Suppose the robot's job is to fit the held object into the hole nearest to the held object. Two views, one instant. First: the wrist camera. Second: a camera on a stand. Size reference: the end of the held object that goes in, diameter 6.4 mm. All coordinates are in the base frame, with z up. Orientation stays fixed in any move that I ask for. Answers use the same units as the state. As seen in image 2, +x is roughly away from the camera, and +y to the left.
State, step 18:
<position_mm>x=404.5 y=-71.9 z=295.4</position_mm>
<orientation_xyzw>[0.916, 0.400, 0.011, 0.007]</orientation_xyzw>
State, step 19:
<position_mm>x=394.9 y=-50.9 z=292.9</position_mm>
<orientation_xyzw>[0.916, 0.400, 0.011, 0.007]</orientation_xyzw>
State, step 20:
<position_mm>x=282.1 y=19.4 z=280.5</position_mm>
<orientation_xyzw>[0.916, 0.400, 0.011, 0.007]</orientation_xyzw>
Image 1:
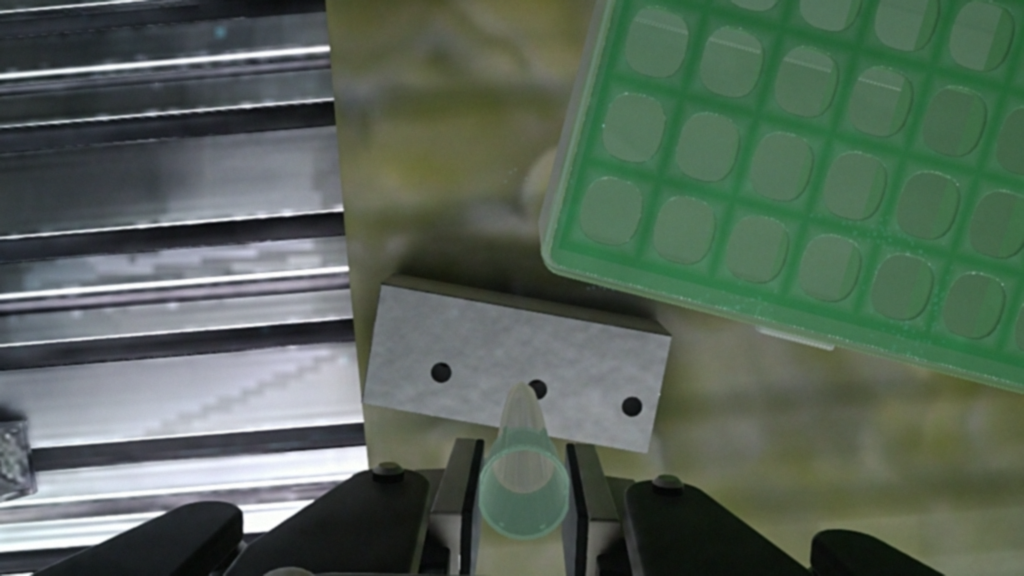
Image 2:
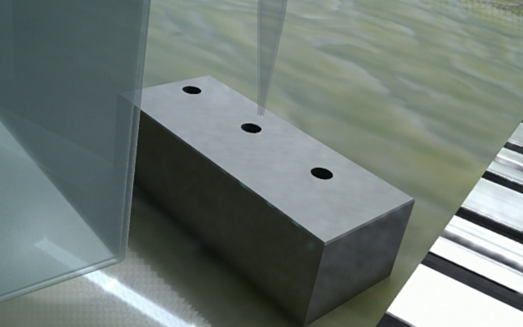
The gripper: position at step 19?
x=394.9 y=-50.9 z=292.9
